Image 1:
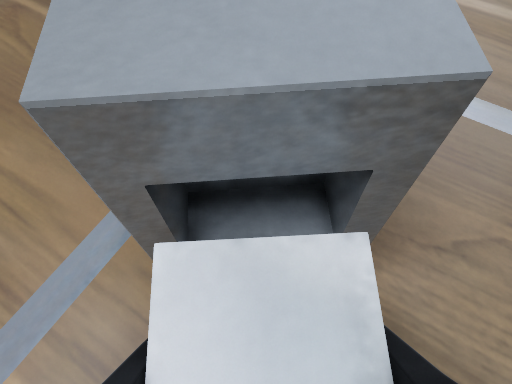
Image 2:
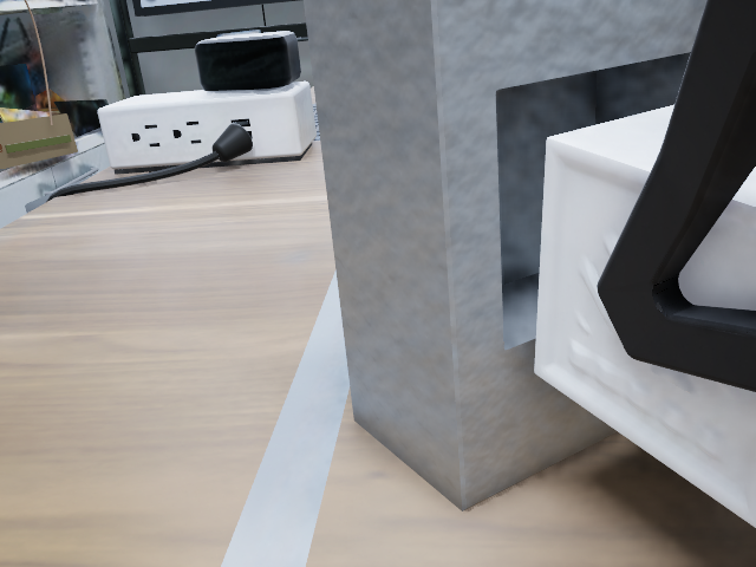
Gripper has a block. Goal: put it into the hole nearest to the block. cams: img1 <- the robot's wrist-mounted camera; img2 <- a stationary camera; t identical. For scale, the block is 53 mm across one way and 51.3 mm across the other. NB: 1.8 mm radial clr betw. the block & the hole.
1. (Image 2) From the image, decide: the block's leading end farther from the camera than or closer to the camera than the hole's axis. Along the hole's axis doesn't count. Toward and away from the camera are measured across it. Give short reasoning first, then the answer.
Image 2: leading end at (633, 230), hole at (600, 198)
Image 1: leading end at (262, 257), hole at (260, 223)
Let g be the gap along the axis, d the offset away from image 2's camera, and s the offset downward in image 2
s ≈ 4.7 mm
In image 2 it looks 8.3 mm out along the axis: 0.76 g + 0.65 d - 0.01 s = 8.3
In image 1 it looks -0.3 mm across the axis (right is positive): 0.91 d - 0.41 s = -0.3
Solving: g = 9.5 mm, d = 1.8 mm
=> farther

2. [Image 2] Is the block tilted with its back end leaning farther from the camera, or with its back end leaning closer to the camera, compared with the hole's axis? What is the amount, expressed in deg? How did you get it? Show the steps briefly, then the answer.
Leading end at (633, 230)
20 mm back along its center line: (715, 264)
If it were straight, that would be at (718, 253)
The difference has a component of 1.2 px farther from the camera
At about 3.04 px/mm, that's 1.2 / 3.04 = 0.4 mm
Its back end leans asin(0.4 / 20) = 1° that way, so its leading end points closer to the camera
=> farther, 1°

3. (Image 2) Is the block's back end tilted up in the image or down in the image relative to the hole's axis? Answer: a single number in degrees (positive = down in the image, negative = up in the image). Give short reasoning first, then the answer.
Leading end at (633, 230)
20 mm back along its center line: (715, 264)
If it were straight, that would be at (718, 253)
The difference has a component of 11.6 px down in the image
At about 5.34 px/mm, that's 11.6 / 5.34 = 2.2 mm
Its back end leans asin(2.2 / 20) = 6° that way, so its leading end points up in the image
=> +6

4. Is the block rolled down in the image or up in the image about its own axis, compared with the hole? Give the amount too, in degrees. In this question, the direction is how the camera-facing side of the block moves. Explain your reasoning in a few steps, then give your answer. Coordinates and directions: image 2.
Across its leading end, its midline runs from (621, 334) to (647, 109)
Matched to the hole, that would run from (620, 334) to (649, 109)
So it's rolled about 1° down in the image
=> down, 1°
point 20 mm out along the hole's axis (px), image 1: (265, 287)
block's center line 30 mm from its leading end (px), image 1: (267, 364)
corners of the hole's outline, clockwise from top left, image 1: (143, 185), (374, 169), (336, 247), (186, 258)
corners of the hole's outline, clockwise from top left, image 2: (495, 90), (693, 51), (679, 280), (504, 350)
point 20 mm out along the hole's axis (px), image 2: (677, 217)
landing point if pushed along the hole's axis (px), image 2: (599, 221)
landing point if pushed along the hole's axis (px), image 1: (260, 229)

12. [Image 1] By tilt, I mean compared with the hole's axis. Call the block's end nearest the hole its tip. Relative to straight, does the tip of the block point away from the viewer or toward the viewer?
toward

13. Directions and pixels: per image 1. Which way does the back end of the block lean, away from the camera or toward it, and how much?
Away from the camera, 6 degrees.
